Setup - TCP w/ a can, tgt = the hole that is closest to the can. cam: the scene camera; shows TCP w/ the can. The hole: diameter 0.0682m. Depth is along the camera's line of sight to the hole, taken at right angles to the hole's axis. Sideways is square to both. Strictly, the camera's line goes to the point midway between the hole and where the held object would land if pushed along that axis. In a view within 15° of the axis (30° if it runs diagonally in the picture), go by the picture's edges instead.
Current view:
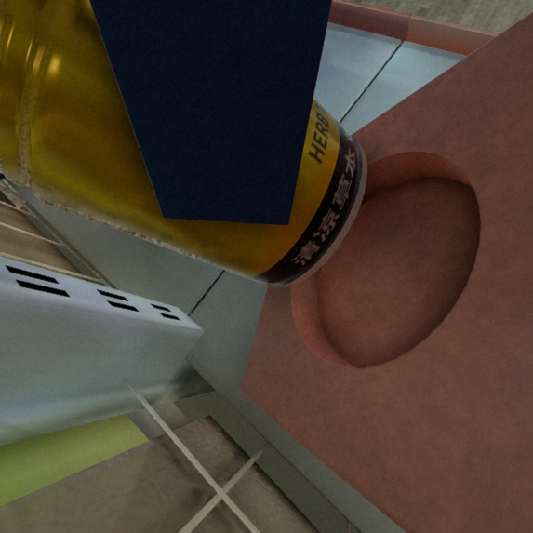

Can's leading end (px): x=301, y=212
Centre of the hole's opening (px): x=355, y=254
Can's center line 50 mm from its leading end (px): x=176, y=135
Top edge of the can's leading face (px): x=343, y=137
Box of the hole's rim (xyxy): [290, 151, 479, 368]
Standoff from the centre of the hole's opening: 0.0065 m
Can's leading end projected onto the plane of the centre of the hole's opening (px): x=313, y=219
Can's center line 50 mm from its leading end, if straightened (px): x=174, y=139
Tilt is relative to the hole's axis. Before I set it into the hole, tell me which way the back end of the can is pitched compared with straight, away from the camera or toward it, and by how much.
Toward the camera by 2°
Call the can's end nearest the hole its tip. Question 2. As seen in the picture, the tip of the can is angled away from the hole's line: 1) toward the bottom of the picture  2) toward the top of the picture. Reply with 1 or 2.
1
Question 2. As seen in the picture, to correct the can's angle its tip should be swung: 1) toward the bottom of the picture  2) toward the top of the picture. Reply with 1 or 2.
2
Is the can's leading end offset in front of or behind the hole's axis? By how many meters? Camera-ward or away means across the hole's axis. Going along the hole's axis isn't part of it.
Behind, 0.0343 m
